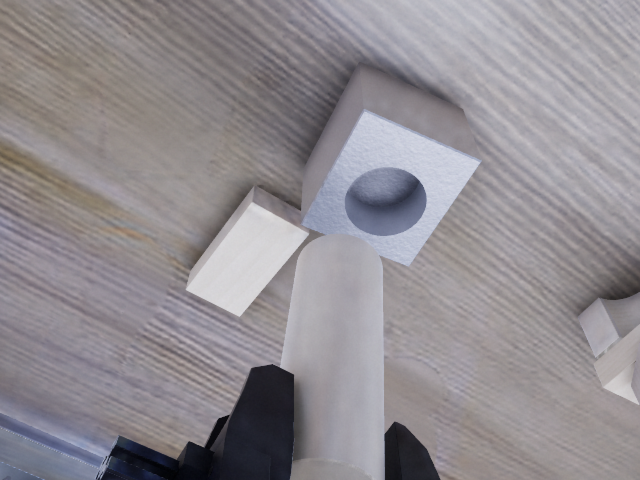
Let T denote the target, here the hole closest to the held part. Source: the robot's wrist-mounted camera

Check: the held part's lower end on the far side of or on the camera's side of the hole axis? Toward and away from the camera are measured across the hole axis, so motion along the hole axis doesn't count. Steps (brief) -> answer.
Leading end at [339, 269], hole at [385, 202]
Gap along the axis ≈ 30.2 mm
Pushed straight in, it lands at [338, 220]
Its miss has a component of 13.8 px away from the camera
Scale that way ≈ 2.2 px/mm
Offset = 13.8 / 2.2 = 6.3 mm
Answer: far side

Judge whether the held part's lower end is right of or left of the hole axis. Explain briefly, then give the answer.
Leading end at [339, 269], hole at [385, 202]
Gap along the axis ≈ 30.2 mm
Pushed straight in, it lands at [338, 220]
Its miss has a component of 48.3 px left
Scale that way ≈ 2.65 px/mm
Offset = 48.3 / 2.65 = 18.2 mm
Answer: left

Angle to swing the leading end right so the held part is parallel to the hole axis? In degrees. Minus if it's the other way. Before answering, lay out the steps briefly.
Leading end at [339, 269]
50 mm back along its center line: [330, 374]
If it were straight, that would be at [341, 377]
The difference has a component of 10.6 px left
At about 3.48 px/mm, that's 10.6 / 3.48 = 3.0 mm
Its tail end leans asin(3.0 / 50) = 3° that way, so its leading end points right
Answer: -3

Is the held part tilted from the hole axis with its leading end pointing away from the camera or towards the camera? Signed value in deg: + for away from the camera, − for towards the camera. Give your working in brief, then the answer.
If it were straight, the held part would be seen about 38° from end-on
It's seen about 37° from end-on
Its tail end leans 38 - 37 = 1° towards the camera, so its leading end points away from the camera
Answer: 1
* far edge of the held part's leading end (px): [342, 302]
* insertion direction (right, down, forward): [0.01, -0.59, 0.81]
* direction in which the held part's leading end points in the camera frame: [0.07, -0.57, 0.82]
